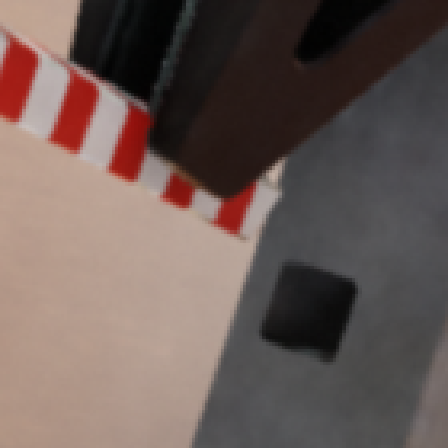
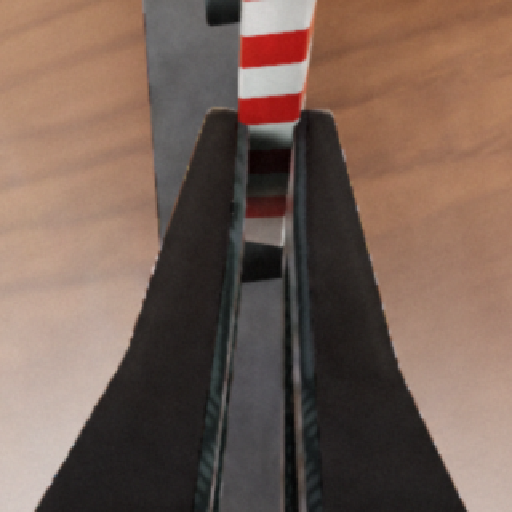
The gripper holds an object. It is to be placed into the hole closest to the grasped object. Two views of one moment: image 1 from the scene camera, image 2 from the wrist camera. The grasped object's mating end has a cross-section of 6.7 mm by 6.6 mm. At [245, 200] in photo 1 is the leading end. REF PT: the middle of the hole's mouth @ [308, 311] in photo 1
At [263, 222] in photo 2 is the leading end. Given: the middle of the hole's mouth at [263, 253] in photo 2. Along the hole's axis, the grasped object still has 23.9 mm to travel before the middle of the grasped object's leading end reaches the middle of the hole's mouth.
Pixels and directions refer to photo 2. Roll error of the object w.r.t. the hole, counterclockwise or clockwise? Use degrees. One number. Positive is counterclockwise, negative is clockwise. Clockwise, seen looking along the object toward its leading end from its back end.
-16

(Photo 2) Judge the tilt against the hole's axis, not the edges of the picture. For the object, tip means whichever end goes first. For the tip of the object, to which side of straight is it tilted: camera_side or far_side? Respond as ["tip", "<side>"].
["tip", "far_side"]

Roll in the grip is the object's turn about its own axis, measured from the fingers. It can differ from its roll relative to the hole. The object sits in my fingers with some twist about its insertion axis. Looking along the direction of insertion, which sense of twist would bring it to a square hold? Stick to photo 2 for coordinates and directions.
Counterclockwise

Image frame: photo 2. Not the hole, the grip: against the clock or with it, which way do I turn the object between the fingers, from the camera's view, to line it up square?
against

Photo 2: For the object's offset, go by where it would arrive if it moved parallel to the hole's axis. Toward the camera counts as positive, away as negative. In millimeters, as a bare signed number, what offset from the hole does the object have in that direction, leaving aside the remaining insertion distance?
9.7

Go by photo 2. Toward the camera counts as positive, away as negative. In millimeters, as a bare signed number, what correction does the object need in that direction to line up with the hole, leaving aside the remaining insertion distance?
-9.7

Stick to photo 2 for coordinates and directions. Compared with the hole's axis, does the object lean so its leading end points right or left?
Left

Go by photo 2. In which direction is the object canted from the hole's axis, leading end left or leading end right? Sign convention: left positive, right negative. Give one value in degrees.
5
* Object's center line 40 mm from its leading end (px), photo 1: [51, 96]
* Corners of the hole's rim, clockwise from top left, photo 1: [284, 257], [360, 283], [333, 365], [258, 338]
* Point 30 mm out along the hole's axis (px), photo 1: [193, 287]
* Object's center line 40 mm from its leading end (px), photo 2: [277, 43]
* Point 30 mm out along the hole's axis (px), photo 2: [249, 135]
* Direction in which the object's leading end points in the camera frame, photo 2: [-0.01, 0.48, 0.88]
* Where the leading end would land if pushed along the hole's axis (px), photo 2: [273, 309]
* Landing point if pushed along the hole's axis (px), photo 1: [333, 224]

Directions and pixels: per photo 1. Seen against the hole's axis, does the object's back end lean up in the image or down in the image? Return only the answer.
Up

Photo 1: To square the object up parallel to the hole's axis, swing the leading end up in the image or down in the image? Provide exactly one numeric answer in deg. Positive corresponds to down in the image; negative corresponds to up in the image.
-7
